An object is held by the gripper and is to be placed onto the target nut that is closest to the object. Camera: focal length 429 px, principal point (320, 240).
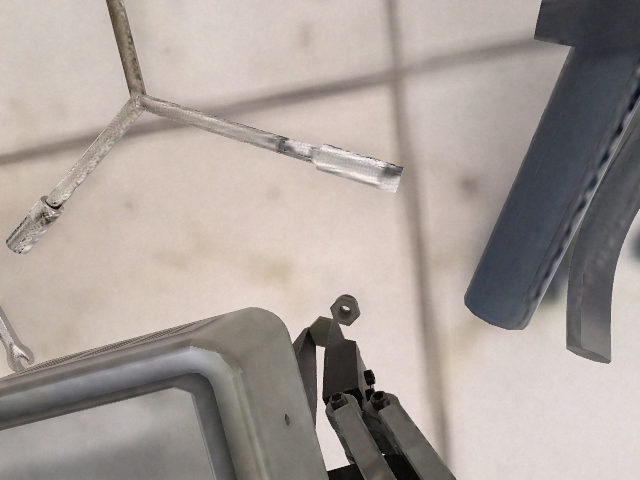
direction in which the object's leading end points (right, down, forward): [0.10, -0.18, 0.98]

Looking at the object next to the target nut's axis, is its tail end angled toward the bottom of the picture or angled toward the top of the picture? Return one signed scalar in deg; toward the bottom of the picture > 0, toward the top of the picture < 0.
3

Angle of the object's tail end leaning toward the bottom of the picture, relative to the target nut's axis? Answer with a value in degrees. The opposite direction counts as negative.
3

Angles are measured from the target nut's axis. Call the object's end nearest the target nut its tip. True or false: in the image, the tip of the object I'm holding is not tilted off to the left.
False
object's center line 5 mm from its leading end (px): (324, 334)
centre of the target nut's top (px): (344, 312)
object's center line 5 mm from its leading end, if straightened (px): (322, 333)
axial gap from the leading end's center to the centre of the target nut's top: 29.9 mm
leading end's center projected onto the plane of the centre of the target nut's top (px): (337, 311)
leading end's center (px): (325, 330)
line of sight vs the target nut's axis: 20°
